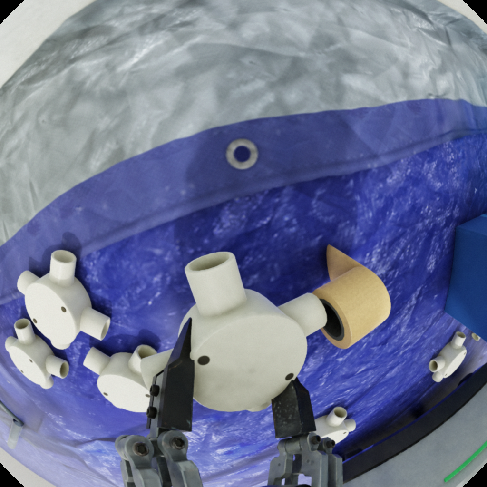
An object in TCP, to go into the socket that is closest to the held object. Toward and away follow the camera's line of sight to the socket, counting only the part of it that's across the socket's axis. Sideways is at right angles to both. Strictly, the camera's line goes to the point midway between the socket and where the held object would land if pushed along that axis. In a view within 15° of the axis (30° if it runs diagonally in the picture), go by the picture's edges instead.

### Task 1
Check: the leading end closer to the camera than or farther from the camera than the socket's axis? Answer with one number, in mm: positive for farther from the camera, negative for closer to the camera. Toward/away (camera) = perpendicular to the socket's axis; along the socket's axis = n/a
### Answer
1.5

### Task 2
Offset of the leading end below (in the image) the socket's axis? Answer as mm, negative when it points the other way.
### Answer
-10.5

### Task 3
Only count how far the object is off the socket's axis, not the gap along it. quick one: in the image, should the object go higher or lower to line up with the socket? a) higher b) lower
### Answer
b

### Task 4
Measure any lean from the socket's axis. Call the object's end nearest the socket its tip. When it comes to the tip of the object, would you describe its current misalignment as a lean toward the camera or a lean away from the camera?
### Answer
Away

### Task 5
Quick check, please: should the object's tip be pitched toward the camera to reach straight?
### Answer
Yes

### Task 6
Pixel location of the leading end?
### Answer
(315, 309)

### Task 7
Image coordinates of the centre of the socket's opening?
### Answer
(329, 320)

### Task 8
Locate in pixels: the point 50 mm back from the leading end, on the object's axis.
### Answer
(244, 344)

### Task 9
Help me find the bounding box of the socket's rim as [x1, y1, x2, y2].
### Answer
[317, 302, 341, 337]

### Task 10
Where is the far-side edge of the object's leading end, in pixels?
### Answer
(308, 314)

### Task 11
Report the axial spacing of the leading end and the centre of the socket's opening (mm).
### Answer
4.2 mm

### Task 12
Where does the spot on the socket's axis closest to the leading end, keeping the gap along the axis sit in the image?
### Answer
(323, 323)

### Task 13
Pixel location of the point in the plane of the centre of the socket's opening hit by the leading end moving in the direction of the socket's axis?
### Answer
(320, 306)

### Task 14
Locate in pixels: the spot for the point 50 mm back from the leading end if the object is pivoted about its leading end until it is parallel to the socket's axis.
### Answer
(244, 344)
